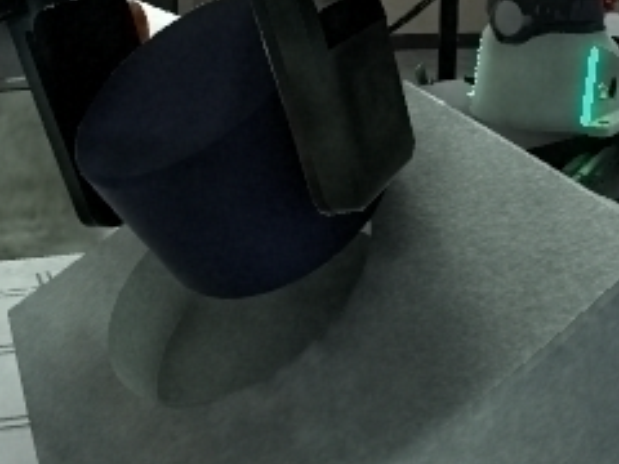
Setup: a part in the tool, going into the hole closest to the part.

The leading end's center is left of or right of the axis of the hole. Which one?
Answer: Right
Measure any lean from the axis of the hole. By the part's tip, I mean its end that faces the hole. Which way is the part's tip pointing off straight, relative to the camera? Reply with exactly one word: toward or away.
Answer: away
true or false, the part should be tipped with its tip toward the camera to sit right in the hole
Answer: true
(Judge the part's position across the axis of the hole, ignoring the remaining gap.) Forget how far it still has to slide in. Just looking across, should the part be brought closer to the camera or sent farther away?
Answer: closer
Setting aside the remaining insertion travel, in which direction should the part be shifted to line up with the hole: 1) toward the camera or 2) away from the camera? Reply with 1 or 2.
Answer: 1
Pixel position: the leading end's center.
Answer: (276, 196)
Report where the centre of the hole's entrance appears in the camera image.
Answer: (231, 276)
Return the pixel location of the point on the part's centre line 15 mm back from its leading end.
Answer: (230, 133)
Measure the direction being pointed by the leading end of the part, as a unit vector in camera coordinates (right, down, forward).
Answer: [0.56, 0.68, 0.47]
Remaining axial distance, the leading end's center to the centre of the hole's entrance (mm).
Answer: 2 mm
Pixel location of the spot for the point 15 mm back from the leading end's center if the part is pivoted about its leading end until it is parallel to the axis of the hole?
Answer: (230, 130)
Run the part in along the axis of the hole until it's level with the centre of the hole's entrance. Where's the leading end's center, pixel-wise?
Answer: (280, 202)
